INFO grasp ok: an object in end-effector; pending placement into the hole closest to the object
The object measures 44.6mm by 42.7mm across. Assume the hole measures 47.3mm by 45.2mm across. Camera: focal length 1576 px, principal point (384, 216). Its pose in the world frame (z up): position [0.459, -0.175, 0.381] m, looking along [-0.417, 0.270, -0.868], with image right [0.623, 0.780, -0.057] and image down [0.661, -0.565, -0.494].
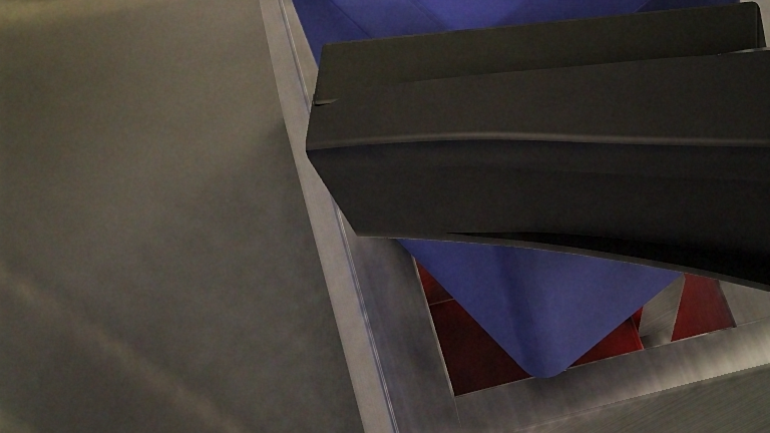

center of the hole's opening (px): (550, 232)
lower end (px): (552, 211)
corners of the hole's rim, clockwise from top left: (380, 145), (638, 83), (734, 326), (453, 396)
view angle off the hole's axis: 29.1°
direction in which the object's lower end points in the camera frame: [0.19, 0.52, 0.83]
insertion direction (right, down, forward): [0.06, 0.49, 0.87]
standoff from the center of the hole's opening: 7.2 mm
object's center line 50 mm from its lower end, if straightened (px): (566, 21)
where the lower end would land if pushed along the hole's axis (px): (551, 233)
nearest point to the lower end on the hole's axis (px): (552, 210)

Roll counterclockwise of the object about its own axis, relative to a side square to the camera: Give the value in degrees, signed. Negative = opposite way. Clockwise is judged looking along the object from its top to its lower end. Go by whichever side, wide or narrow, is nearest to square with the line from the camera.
+31.1

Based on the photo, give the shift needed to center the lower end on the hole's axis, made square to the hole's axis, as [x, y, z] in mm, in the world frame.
[-0.3, 0.1, 0.0]

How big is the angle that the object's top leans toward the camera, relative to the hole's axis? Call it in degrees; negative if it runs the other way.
-1.2

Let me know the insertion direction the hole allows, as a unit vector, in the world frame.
[0.00, 0.00, -1.00]

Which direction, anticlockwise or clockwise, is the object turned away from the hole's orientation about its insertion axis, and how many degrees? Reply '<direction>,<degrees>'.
anticlockwise,24.1

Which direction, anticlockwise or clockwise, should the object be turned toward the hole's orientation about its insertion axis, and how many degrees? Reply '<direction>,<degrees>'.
clockwise,24.1

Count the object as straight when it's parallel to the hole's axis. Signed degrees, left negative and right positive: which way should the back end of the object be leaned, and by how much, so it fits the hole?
+8.1°
